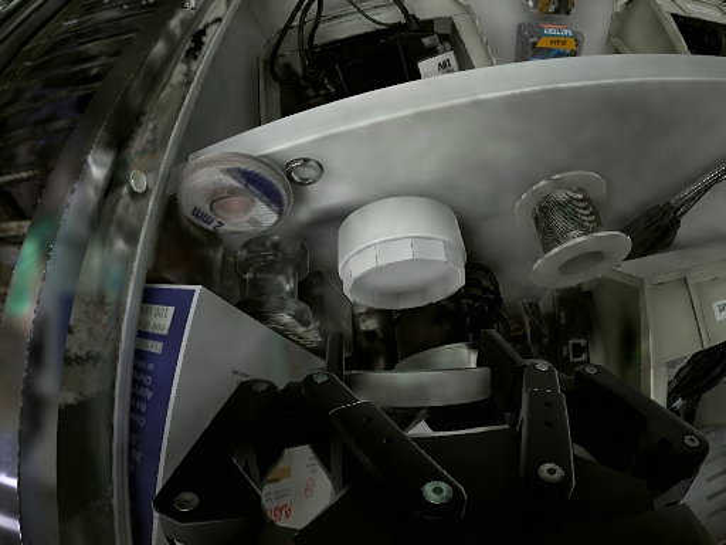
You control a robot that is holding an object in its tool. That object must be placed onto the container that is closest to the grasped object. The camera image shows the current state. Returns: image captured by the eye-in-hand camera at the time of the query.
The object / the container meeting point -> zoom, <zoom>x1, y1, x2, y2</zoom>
<zoom>290, 190, 530, 430</zoom>
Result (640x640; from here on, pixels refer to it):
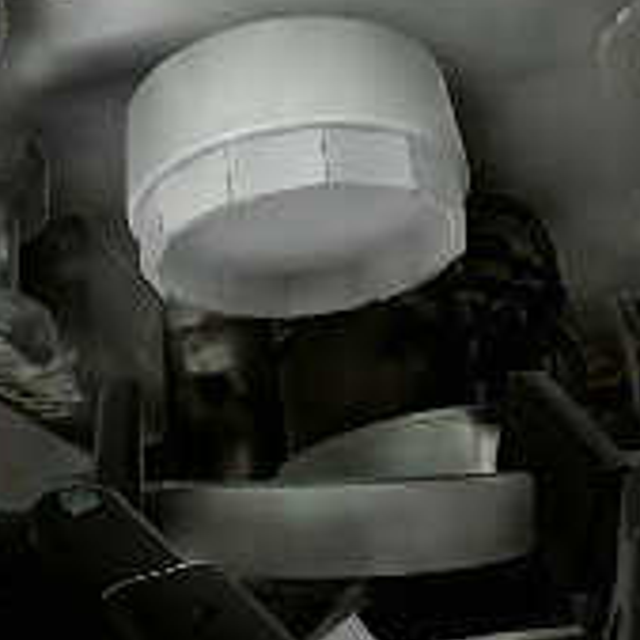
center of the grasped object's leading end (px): x=333, y=480
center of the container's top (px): x=307, y=261
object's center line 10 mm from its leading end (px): x=334, y=541
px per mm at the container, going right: 5.8
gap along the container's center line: 38.6 mm
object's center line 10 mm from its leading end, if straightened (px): x=340, y=541
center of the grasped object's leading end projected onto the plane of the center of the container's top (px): x=306, y=260
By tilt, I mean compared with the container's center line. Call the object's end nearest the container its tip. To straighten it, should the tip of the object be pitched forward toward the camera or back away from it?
The tip should be pitched back away from the camera.
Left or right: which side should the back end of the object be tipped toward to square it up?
Right
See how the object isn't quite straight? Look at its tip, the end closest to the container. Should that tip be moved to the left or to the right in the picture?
Left
